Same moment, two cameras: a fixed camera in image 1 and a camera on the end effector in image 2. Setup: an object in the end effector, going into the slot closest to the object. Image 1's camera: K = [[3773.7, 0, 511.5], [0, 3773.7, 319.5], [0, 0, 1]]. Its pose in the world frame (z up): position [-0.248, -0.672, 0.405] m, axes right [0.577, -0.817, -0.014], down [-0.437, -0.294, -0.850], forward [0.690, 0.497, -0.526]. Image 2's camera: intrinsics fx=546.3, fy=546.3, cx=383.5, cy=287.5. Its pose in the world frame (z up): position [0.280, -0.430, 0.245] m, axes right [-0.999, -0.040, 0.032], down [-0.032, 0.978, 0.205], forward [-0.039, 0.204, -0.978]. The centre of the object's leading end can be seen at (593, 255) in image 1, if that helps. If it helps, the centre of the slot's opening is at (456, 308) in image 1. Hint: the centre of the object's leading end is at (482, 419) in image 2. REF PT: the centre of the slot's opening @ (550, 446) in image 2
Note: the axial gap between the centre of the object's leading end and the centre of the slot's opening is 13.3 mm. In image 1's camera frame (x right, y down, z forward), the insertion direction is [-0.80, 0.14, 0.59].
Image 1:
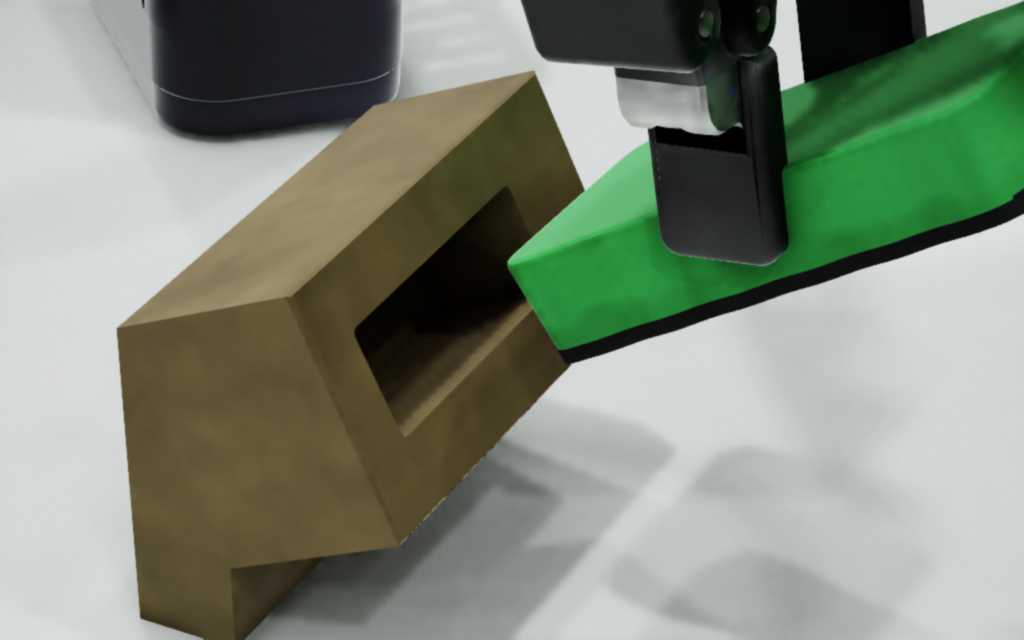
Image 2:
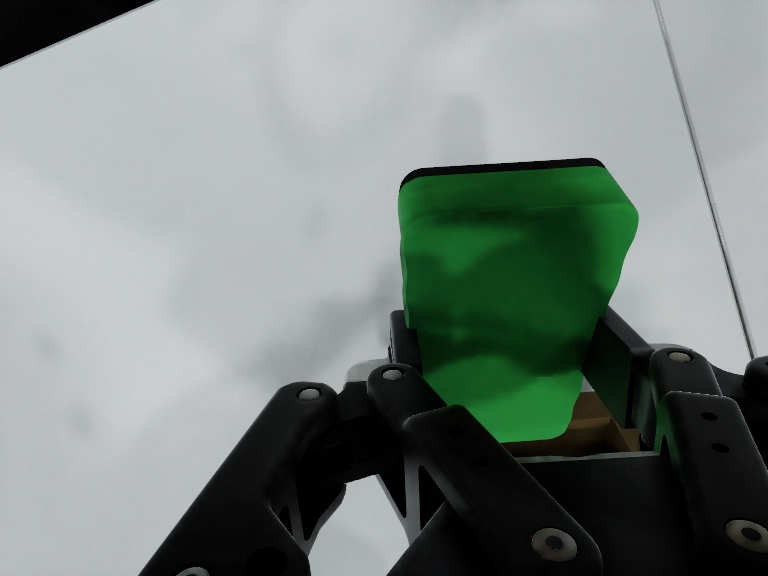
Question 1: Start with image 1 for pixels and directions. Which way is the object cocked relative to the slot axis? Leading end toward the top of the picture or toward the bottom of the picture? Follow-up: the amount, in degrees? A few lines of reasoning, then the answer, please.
Leading end at (593, 255)
50 mm back along its center line: (811, 179)
If it were straight, that would be at (828, 212)
The difference has a component of 35.4 px toward the top of the picture
At about 5.82 px/mm, that's 35.4 / 5.82 = 6.1 mm
Its rear end leans asin(6.1 / 50) = 7° that way, so its leading end points toward the bottom of the picture
Answer: Down, 7°
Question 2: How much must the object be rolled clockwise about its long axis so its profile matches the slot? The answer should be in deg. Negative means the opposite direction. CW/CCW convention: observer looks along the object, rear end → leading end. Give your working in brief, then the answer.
Across its leading end, its midline runs from (566, 204) to (620, 305)
Matched to the slot, that would run from (565, 205) to (620, 304)
So it's rolled about 2° clockwise
Answer: -2
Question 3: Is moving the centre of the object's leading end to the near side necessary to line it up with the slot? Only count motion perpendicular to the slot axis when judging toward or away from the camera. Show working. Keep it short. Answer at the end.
Image 1: leading end at (593, 255), slot at (456, 308)
Image 2: leading end at (482, 419), slot at (550, 446)
Let g be the gap along the axis, d the offset away from image 1's camera, and s the offset downward in image 1
s ≈ -5.1 mm
In image 1 it looks 25.9 mm out along the axis: 0.8 g + 0.6 d = 25.9
In image 2 it looks -25.1 mm across the axis (right is positive): -1.0 d - 0.06 s = -25.1
Solving: g = 13.3 mm, d = 25.4 mm
Answer: Yes
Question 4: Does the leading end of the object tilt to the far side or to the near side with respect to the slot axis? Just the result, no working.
Far side
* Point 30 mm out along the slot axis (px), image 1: (594, 284)
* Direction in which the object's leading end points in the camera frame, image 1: [-0.74, 0.25, 0.63]
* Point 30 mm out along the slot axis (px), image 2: (560, 391)
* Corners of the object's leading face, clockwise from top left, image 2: (413, 399), (541, 391), (555, 440), (418, 449)
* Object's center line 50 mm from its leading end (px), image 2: (494, 329)
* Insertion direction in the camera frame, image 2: [0.07, 0.80, 0.59]
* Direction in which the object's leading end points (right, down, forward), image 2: [0.05, 0.72, 0.70]
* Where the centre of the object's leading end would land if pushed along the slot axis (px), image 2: (481, 442)
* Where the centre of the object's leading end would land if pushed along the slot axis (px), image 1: (533, 266)
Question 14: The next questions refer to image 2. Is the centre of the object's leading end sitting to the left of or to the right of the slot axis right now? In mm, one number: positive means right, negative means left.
-25.6
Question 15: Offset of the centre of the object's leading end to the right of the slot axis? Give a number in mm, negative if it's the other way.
-25.6
